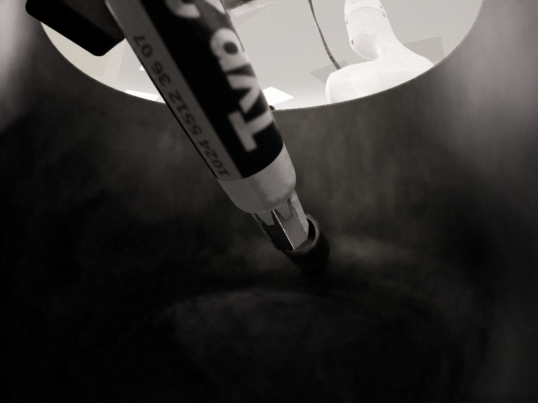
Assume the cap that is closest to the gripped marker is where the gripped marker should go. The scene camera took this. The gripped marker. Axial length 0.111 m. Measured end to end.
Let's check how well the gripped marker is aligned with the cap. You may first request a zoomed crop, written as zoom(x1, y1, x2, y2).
zoom(180, 120, 390, 330)
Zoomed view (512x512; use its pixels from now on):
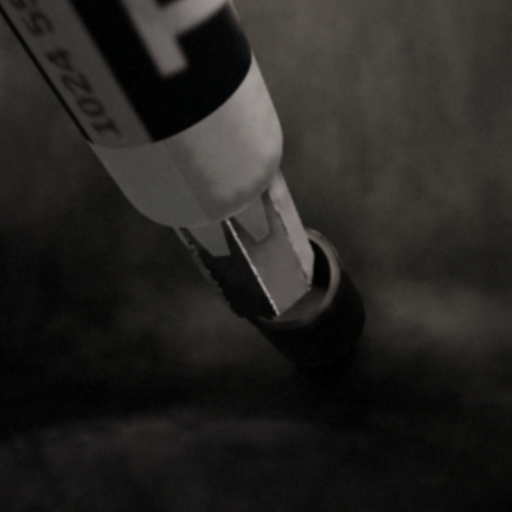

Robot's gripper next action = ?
Swing the gripped marker's rear end 2.4° right and 16.4° down in the image, pivoting on its leading end. Shift the gripped marker 3 mm up in the image. Then push it straight in.
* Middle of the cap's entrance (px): [285, 276]
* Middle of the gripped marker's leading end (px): [264, 274]
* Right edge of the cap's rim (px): [331, 270]
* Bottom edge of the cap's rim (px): [287, 321]
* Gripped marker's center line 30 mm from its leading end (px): [164, 85]
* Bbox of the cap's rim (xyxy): [240, 233, 331, 321]
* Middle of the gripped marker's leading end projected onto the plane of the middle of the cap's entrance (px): [283, 297]
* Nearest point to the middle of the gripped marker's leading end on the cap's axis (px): [266, 251]
